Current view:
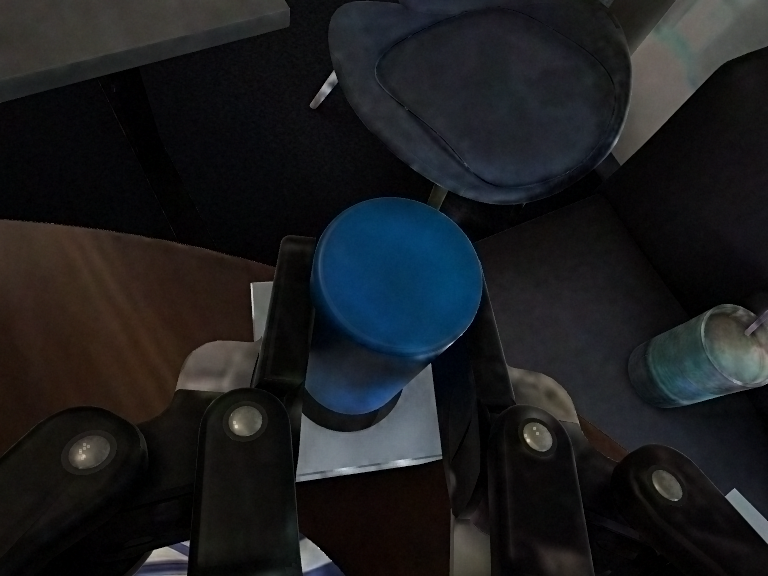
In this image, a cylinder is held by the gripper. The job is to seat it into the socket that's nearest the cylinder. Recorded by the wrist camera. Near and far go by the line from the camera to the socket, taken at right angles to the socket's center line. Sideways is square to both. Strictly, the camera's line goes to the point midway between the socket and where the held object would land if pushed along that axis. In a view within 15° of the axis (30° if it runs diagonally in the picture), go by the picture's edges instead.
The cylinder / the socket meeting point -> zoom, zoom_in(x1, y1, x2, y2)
zoom_in(190, 220, 500, 530)
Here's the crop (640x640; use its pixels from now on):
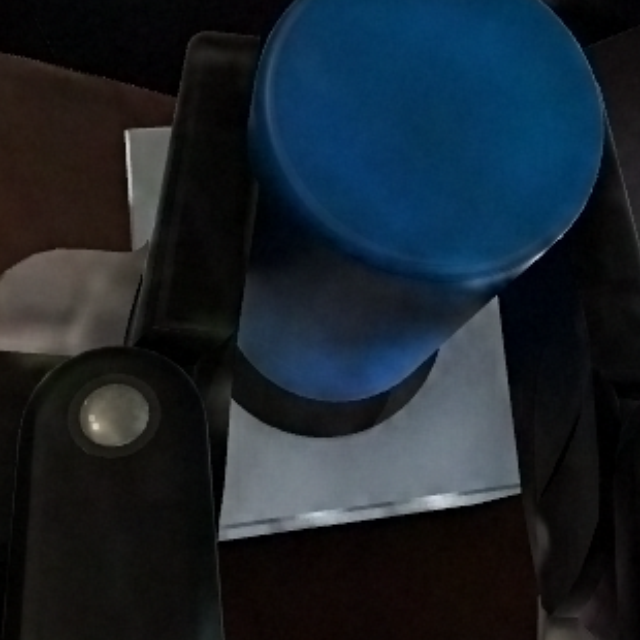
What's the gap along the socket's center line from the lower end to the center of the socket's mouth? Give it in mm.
Unclear when looking along the axis: probably 0 to 12 mm. A look from the side would settle it.
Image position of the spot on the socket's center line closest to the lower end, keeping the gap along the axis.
(325, 306)
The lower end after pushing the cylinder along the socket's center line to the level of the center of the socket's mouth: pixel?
(331, 294)
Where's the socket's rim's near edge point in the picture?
(258, 420)
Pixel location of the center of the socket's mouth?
(322, 310)
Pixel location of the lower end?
(334, 289)
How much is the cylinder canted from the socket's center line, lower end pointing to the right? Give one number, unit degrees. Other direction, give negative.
1
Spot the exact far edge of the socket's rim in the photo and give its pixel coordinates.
(381, 210)
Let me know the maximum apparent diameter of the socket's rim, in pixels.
247
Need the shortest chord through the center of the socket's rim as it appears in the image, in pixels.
240
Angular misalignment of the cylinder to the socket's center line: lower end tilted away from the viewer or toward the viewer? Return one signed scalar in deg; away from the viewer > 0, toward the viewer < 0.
-1
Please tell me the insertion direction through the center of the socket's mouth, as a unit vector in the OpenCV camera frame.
[-0.20, 0.36, 0.91]
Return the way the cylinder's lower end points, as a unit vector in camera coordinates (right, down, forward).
[-0.19, 0.37, 0.91]
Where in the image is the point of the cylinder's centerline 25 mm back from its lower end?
(365, 231)
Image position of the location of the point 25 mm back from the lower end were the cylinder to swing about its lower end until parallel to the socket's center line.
(366, 234)
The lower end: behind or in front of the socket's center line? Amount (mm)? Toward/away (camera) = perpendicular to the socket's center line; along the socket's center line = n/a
2.5 mm behind
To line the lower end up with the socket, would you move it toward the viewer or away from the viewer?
toward
